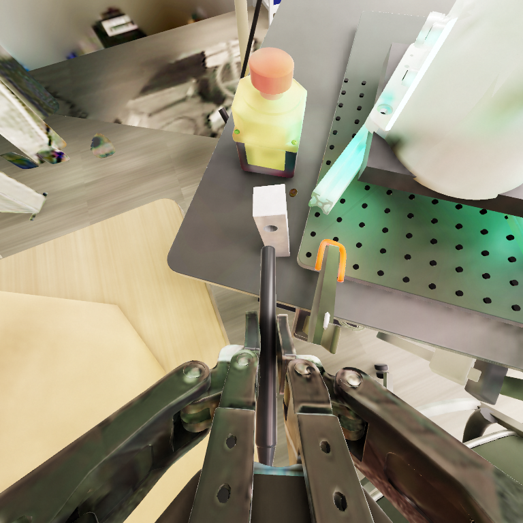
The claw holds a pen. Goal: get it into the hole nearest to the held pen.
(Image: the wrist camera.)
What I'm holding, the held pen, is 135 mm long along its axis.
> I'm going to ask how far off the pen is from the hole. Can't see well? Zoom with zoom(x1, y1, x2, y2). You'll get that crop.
zoom(220, 210, 330, 320)
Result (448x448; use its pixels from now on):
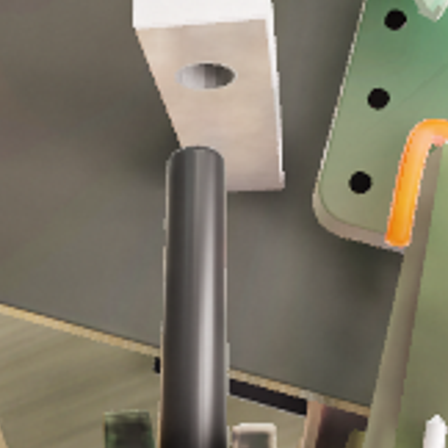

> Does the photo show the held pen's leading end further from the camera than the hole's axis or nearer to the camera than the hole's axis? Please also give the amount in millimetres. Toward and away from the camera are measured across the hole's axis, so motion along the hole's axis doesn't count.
Nearer, 2.5 mm

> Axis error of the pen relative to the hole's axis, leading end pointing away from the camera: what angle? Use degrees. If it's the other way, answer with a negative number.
12

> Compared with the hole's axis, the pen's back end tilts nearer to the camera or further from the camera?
Nearer

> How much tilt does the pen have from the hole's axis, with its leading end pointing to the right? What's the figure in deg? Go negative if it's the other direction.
1

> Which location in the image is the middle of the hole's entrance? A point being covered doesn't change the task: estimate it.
[205, 76]

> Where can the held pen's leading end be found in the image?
[196, 156]

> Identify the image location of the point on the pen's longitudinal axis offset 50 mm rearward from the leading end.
[194, 414]

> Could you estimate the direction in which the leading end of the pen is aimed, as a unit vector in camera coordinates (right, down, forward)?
[0.02, -0.87, 0.49]

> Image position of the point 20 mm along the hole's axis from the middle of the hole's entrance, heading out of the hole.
[206, 169]

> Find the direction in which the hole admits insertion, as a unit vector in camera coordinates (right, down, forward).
[0.00, -0.95, 0.30]

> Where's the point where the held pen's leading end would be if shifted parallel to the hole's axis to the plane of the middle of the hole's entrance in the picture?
[196, 71]

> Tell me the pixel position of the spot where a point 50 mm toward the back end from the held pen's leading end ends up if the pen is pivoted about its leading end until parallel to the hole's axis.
[198, 424]
